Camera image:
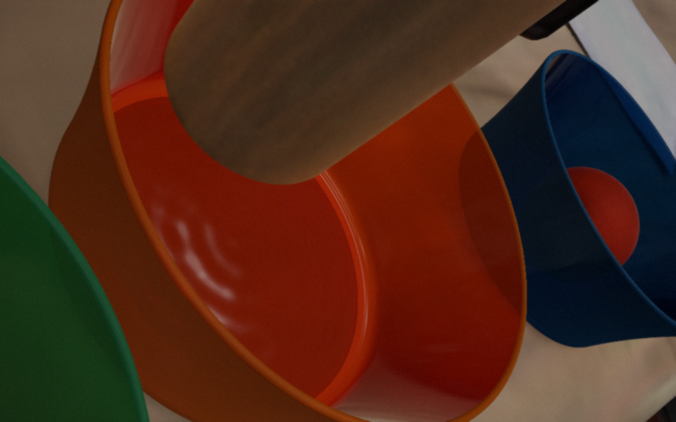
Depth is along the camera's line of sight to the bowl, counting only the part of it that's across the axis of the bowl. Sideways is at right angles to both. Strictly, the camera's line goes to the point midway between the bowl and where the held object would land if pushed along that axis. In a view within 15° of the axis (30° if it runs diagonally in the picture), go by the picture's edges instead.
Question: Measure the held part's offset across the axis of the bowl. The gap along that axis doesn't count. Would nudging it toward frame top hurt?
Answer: Yes

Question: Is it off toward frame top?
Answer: Yes

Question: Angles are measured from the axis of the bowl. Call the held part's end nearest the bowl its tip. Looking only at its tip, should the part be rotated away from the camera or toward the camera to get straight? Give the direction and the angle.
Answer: Toward the camera, 12°

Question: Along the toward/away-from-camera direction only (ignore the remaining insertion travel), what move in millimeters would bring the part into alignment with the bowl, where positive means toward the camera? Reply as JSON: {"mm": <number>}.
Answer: {"mm": -22.2}

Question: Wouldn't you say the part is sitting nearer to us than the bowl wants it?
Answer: Yes
